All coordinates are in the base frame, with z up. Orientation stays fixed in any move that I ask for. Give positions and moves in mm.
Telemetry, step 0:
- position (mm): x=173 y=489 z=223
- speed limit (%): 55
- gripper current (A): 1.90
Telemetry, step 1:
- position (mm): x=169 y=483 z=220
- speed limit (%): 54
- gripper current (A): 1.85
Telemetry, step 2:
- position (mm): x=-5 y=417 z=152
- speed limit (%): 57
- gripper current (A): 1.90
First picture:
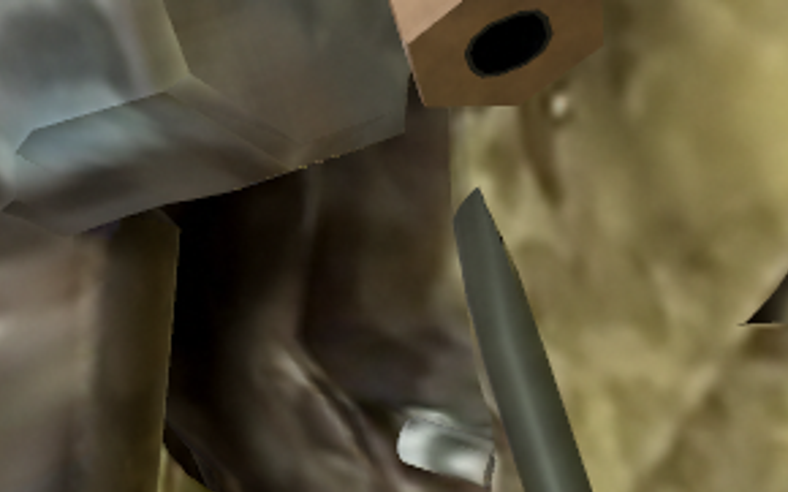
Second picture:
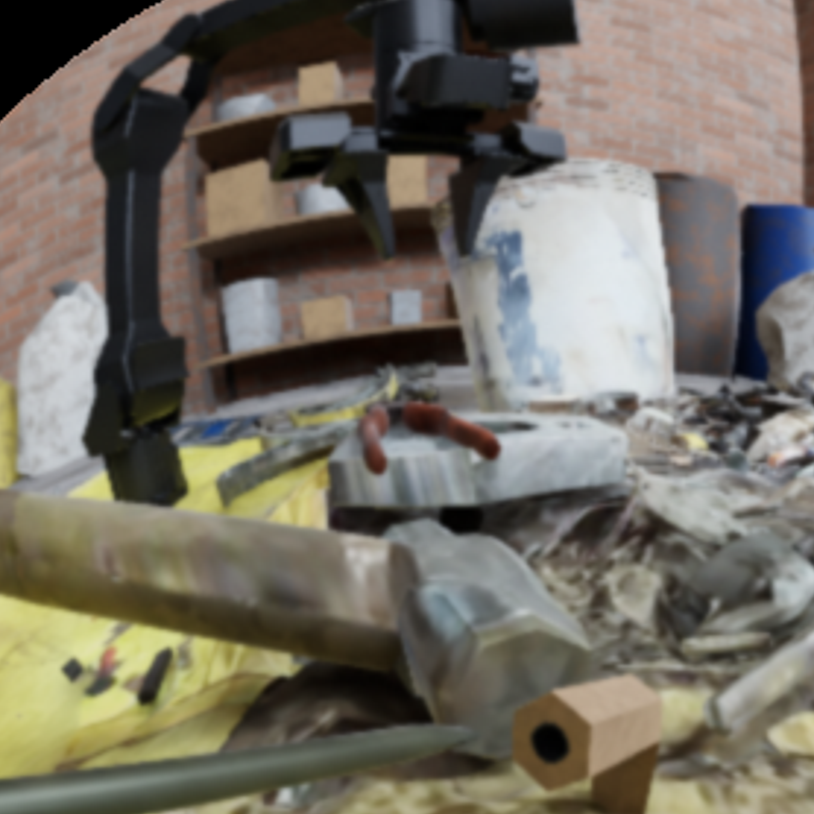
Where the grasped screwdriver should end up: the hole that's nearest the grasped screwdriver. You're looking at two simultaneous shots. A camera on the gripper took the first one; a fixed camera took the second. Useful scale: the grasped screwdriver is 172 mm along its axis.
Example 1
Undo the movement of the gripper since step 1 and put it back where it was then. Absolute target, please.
x=169 y=483 z=220
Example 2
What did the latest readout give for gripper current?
1.90 A
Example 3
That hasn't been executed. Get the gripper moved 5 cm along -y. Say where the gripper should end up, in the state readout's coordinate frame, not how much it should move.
x=-5 y=367 z=152
